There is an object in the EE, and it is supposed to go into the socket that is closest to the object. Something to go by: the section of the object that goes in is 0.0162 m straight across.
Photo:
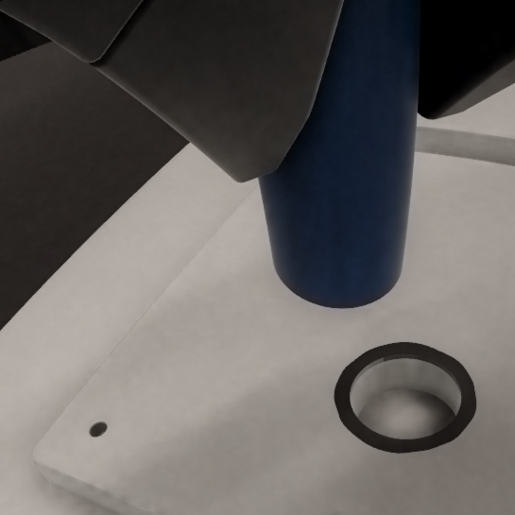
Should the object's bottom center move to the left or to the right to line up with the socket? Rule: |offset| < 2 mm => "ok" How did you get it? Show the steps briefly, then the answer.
Bottom at (337, 257), socket at (405, 394)
Gap along the axis ≈ 25.1 mm
Pushed straight in, it lands at (361, 395)
Its miss has a component of 44.1 px to the left
Scale that way ≈ 6.5 px/mm
Offset = 44.1 / 6.5 = 6.8 mm
Answer: Right
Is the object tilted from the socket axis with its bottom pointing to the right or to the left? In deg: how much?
7° left
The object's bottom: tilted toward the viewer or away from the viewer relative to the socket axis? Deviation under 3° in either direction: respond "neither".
Away
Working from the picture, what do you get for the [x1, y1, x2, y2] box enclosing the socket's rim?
[350, 354, 460, 439]
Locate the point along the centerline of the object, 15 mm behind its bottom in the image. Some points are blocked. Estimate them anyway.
(333, 170)
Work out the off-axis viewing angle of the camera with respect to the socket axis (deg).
43
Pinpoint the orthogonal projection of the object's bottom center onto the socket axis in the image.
(391, 253)
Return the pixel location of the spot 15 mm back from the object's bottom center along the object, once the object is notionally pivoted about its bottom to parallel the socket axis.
(311, 149)
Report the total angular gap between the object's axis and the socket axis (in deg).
19
